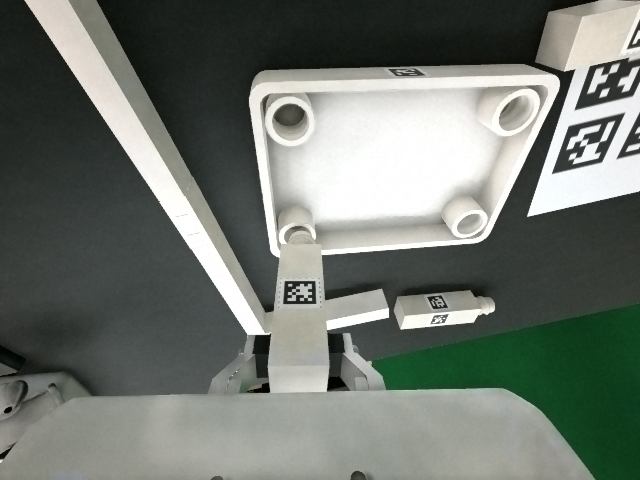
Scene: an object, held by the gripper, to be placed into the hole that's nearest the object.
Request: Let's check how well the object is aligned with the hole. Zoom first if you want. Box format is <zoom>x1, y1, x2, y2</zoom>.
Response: <zoom>230, 200, 370, 340</zoom>
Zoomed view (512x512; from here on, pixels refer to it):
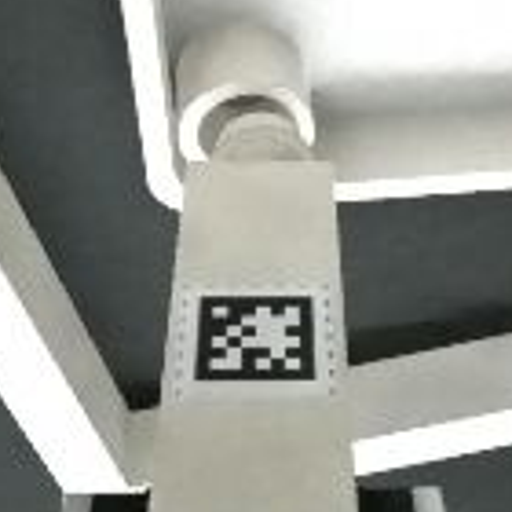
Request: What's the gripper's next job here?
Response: Swing the object's tail end 4.1 degrees right and 5.5 degrees to the far side, pivoting on its leading end. Move the object 3 mm left and 4 mm to the far side. Then push it straight in.
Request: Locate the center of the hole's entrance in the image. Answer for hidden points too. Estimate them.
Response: (248, 135)
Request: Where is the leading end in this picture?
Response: (260, 145)
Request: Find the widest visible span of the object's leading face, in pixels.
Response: 87
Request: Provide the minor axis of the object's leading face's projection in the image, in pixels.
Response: 70
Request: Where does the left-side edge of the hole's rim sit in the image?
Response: (197, 139)
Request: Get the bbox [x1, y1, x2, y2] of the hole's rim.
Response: [197, 95, 298, 172]
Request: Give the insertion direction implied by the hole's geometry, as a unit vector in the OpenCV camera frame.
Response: [-0.11, -0.65, 0.75]
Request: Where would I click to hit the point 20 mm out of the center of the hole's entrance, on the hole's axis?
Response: (253, 192)
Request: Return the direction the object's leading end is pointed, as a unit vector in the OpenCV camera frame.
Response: [-0.04, -0.58, 0.81]
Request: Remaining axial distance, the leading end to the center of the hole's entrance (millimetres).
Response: 9 mm
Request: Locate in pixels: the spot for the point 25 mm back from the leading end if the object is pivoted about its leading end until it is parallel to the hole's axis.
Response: (268, 221)
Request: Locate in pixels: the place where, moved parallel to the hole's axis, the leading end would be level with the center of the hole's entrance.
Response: (258, 122)
